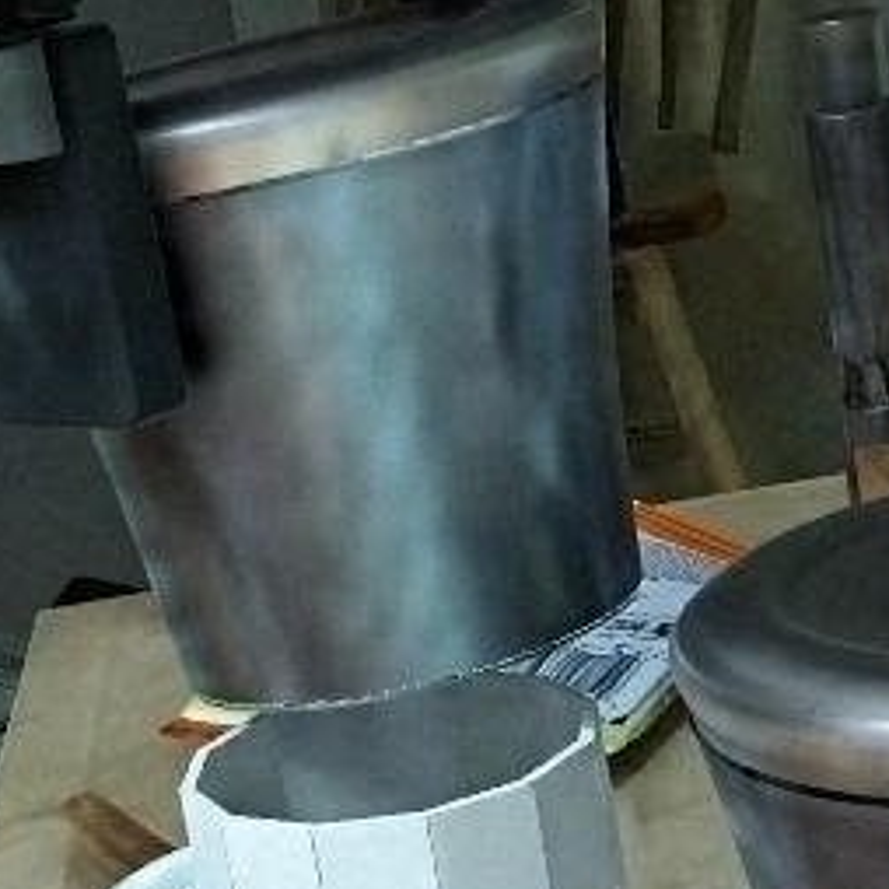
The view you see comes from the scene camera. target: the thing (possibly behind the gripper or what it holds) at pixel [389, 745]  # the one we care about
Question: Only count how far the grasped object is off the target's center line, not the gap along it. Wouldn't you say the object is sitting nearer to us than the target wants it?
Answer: No
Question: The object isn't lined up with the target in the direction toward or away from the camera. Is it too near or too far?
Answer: Too far
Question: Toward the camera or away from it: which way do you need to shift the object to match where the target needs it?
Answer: Toward
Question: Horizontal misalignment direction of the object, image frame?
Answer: right
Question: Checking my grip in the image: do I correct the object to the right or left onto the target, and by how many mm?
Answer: Left, 4.6 mm
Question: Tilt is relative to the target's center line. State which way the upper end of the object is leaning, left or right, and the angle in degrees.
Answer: Left, 3 degrees
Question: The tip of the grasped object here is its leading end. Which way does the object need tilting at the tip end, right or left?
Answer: Left
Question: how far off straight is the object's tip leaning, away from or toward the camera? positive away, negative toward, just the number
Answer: -3°
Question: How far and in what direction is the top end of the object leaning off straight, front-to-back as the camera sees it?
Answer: 3° away from the camera
